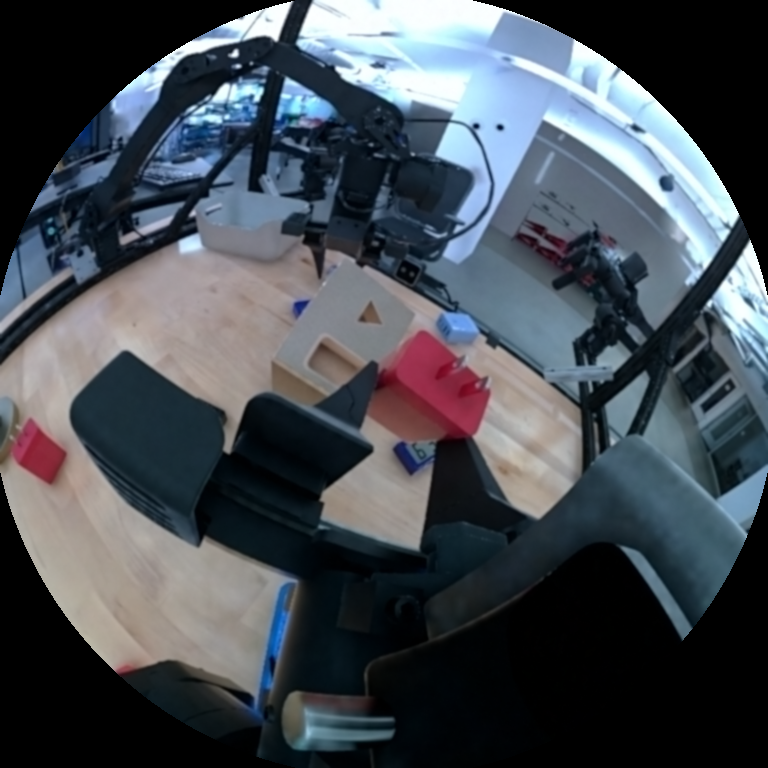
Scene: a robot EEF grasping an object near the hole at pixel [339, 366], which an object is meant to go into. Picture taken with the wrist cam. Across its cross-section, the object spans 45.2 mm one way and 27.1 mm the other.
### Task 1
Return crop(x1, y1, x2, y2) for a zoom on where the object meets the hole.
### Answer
crop(230, 260, 500, 530)
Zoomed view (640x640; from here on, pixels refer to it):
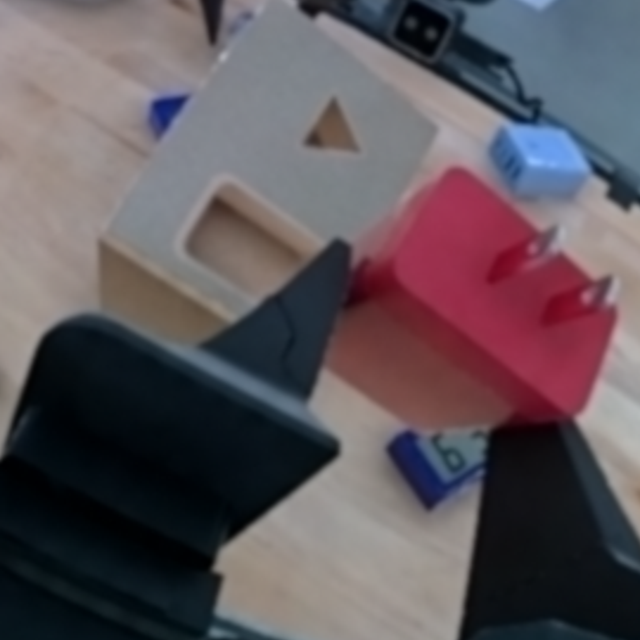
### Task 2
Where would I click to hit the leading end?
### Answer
[380, 345]
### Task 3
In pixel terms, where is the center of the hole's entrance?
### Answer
[258, 251]
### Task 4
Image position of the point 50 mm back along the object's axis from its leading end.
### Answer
[503, 298]
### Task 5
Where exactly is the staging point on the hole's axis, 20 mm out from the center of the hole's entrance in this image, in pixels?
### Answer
[280, 248]
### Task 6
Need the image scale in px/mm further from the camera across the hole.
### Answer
2.9
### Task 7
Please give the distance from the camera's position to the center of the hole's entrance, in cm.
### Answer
21.3 cm
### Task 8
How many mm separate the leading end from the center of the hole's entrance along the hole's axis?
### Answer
66 mm
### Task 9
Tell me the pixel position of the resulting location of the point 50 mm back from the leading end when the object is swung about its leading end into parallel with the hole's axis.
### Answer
[518, 367]
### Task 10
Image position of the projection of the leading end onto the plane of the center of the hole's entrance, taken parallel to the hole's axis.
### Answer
[283, 328]
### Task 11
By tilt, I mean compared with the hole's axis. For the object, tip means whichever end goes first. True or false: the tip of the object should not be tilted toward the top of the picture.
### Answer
False
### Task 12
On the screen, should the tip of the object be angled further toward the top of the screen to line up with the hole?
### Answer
Yes
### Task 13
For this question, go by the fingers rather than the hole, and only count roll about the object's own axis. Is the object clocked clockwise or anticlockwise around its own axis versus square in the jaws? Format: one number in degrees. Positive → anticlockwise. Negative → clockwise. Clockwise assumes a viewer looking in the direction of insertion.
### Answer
-7
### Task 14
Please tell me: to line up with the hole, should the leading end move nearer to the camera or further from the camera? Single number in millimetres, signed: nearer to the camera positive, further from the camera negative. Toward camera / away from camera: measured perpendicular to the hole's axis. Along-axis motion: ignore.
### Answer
+9
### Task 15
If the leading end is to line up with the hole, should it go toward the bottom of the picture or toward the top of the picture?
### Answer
up
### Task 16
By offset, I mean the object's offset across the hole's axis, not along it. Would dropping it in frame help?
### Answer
No
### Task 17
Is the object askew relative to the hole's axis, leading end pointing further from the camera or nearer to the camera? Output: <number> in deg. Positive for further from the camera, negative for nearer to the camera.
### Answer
+3
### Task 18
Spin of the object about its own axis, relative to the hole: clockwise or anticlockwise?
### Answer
clockwise
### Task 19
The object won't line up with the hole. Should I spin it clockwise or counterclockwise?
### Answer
Spin it 6° counterclockwise.
